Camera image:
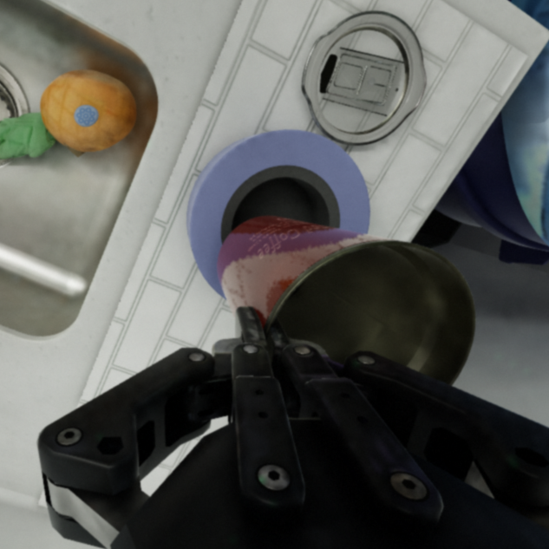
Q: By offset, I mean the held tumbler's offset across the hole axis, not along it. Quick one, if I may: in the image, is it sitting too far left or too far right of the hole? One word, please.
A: left
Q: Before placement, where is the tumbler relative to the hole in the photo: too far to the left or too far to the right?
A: It's too far to the left.
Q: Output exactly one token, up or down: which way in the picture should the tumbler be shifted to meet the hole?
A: up
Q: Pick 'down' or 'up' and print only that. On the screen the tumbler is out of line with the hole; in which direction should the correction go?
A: up
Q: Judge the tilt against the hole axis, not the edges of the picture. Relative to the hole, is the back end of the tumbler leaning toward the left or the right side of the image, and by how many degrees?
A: Toward the right side, 3 degrees
